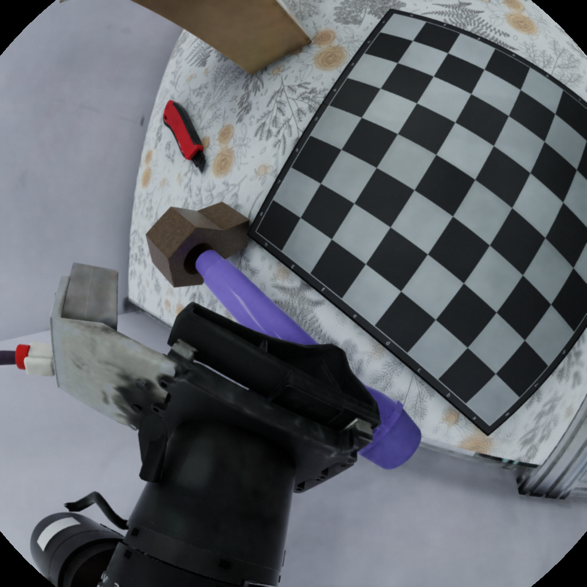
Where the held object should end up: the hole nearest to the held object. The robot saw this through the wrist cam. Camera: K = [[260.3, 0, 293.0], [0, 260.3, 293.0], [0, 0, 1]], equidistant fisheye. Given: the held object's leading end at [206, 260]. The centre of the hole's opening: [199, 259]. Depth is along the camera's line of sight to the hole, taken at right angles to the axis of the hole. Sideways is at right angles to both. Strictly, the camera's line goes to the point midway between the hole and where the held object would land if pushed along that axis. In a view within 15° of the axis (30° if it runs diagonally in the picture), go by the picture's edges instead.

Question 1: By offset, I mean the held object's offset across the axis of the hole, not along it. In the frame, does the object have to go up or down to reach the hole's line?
It has to go down in the frame.
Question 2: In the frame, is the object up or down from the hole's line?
It's up from the line in the frame.
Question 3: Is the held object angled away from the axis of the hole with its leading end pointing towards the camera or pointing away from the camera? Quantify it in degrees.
0.2° away
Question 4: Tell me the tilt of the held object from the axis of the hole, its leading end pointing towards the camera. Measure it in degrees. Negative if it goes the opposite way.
-0.2
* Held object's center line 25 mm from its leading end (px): [220, 276]
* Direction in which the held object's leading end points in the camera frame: [-0.70, -0.63, 0.35]
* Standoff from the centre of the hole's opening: 7.1 mm
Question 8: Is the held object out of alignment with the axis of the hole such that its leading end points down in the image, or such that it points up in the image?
Up
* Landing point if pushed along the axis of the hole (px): [201, 256]
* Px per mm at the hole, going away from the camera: 0.7
